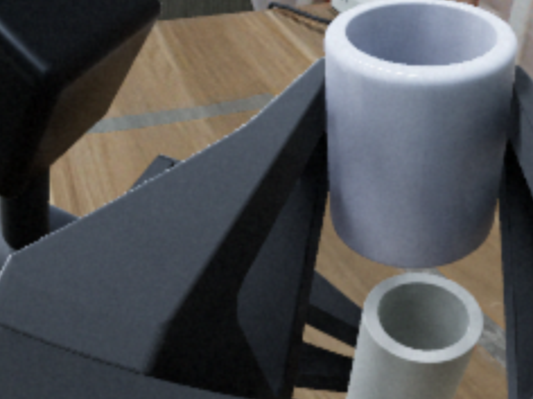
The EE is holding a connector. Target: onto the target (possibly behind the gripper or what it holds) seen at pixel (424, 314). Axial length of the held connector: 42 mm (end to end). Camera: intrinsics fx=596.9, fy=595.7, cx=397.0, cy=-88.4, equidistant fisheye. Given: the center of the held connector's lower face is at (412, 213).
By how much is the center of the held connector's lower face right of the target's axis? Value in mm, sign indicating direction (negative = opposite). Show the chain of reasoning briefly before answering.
Lower end at (412, 213), target at (424, 314)
Gap along the axis ≈ 21.9 mm
Pushed straight on, it lands at (397, 280)
Its miss has a component of 33.7 px left
Scale that way ≈ 4.58 px/mm
Offset = 33.7 / 4.58 = 7.4 mm
Answer: -7.4
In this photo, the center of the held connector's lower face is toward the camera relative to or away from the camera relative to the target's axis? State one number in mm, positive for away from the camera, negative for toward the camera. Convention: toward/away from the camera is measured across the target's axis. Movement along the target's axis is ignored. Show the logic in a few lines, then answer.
Lower end at (412, 213), target at (424, 314)
Gap along the axis ≈ 21.9 mm
Pushed straight on, it lands at (397, 280)
Its miss has a component of 27.7 px away from the camera
Scale that way ≈ 3.28 px/mm
Offset = 27.7 / 3.28 = 8.4 mm
Answer: 8.4
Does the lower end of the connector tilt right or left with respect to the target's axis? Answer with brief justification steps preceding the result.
Lower end at (412, 213)
30 mm back along its center line: (418, 91)
If it were straight, that would be at (436, 92)
The difference has a component of 17.7 px left
At about 5.55 px/mm, that's 17.7 / 5.55 = 3.2 mm
Its top leans asin(3.2 / 30) = 6° that way, so its lower end points right
Answer: Right
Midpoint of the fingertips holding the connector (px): (419, 85)
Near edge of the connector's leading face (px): (396, 270)
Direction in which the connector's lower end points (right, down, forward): [-0.03, 0.97, 0.23]
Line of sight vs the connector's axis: 48 degrees
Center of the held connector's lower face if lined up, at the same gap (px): (442, 248)
